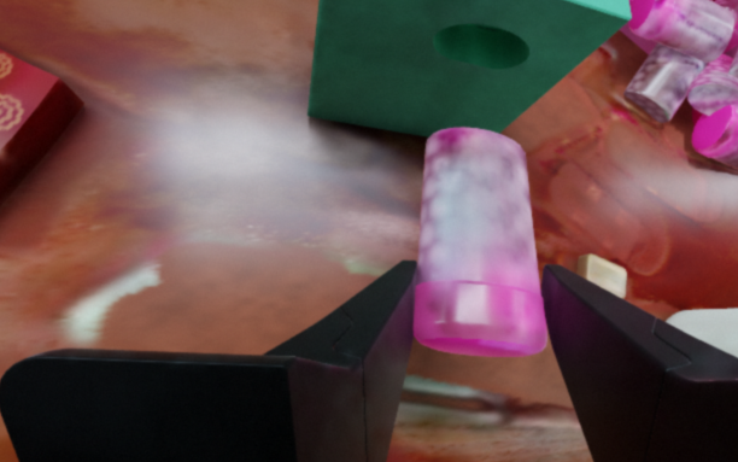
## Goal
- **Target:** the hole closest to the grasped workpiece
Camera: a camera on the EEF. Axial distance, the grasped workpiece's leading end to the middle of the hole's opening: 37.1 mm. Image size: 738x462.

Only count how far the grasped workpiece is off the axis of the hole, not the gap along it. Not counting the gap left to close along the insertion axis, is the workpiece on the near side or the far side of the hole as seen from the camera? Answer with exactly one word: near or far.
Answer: far
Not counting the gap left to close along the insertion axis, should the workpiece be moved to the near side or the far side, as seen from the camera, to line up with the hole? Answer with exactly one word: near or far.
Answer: near
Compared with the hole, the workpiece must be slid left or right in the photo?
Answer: Right
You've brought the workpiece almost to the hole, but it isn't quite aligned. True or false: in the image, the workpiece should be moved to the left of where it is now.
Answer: False
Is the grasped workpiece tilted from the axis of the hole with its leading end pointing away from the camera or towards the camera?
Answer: away
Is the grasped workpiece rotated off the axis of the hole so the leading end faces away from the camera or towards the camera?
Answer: away
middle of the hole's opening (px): (483, 46)
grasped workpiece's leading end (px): (478, 146)
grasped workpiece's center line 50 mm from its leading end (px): (481, 294)
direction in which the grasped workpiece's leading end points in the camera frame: [0.04, -0.86, 0.51]
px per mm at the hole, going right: 2.8
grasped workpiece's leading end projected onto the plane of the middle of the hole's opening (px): (476, 54)
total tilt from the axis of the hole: 12°
